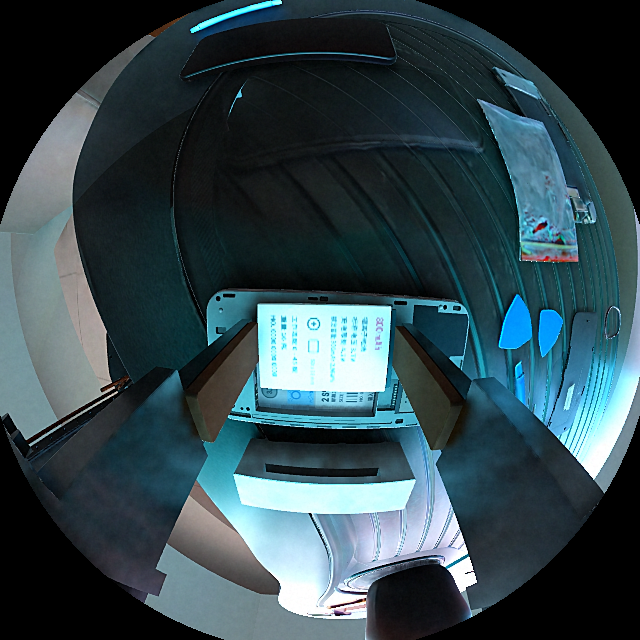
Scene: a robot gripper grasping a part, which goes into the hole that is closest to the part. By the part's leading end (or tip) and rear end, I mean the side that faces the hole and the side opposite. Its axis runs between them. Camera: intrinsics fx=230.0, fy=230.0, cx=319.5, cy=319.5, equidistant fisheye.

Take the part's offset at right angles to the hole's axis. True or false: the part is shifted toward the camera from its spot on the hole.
False

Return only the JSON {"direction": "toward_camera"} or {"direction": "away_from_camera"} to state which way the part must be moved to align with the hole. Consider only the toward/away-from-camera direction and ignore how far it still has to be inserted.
{"direction": "toward_camera"}
